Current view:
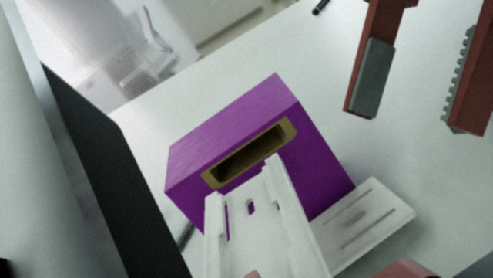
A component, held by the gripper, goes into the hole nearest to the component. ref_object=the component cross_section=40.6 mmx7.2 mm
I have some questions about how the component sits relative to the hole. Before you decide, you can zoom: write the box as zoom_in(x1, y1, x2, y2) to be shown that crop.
zoom_in(80, 18, 340, 278)
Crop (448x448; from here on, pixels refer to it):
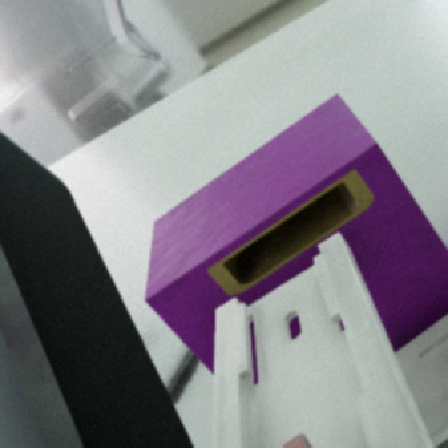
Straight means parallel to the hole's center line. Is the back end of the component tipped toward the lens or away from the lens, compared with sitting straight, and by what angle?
Toward the lens, 3.2°
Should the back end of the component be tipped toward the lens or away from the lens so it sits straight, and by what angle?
Away from the lens, 3.2°
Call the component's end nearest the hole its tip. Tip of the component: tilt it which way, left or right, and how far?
1.6° to the left
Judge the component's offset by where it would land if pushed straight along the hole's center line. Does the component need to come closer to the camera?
Yes.
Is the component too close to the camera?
No.
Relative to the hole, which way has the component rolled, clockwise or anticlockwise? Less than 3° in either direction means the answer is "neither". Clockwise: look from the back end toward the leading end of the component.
neither
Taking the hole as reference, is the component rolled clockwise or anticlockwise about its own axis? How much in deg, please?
Clockwise, 1.5°
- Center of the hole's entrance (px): [291, 236]
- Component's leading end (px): [282, 279]
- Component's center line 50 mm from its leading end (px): [301, 383]
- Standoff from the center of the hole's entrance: 22 mm
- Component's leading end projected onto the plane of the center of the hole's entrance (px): [274, 244]
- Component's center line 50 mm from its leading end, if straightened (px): [310, 392]
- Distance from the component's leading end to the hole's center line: 6 mm
